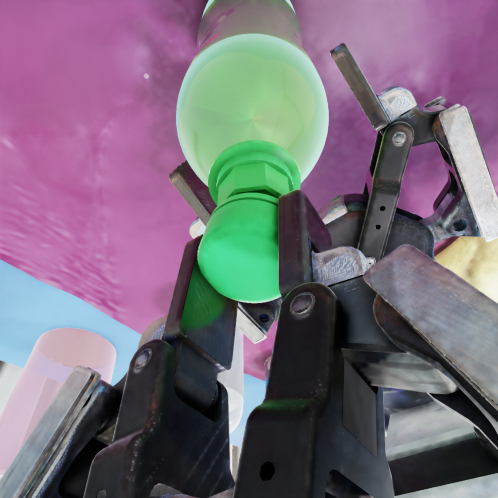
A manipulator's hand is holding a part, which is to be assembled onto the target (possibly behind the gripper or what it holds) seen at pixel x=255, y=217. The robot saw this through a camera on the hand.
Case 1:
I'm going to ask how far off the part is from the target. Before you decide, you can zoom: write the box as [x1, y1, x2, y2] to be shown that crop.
[170, 170, 320, 320]
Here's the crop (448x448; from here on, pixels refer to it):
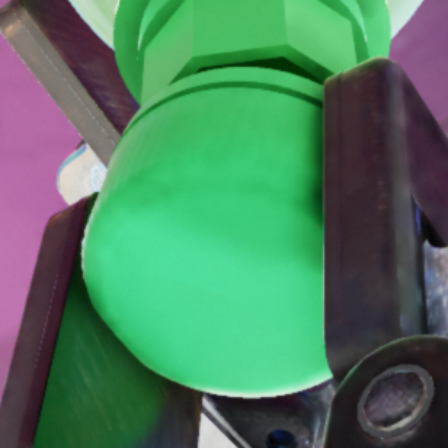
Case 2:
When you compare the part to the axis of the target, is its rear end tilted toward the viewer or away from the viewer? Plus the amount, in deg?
toward, 6°
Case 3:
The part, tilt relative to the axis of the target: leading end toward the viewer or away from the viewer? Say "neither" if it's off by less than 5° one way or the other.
away
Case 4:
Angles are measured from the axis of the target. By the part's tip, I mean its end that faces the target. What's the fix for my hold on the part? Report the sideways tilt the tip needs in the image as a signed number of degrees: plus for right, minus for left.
-9°
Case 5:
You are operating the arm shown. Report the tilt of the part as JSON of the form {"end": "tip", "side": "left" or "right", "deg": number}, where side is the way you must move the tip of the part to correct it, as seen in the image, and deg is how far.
{"end": "tip", "side": "left", "deg": 9}
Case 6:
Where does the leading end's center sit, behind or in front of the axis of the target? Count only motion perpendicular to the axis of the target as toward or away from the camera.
behind
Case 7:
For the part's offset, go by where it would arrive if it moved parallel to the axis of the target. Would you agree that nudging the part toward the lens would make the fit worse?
No
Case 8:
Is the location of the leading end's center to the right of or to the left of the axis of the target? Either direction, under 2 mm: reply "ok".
ok
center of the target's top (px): (255, 140)
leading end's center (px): (254, 192)
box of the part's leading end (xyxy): [114, 65, 399, 301]
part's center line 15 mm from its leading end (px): (232, 285)
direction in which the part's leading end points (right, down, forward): [0.15, -0.61, 0.78]
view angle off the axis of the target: 39°
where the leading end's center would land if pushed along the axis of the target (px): (253, 159)
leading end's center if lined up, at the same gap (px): (257, 172)
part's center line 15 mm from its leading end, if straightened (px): (258, 298)
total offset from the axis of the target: 2.7 mm
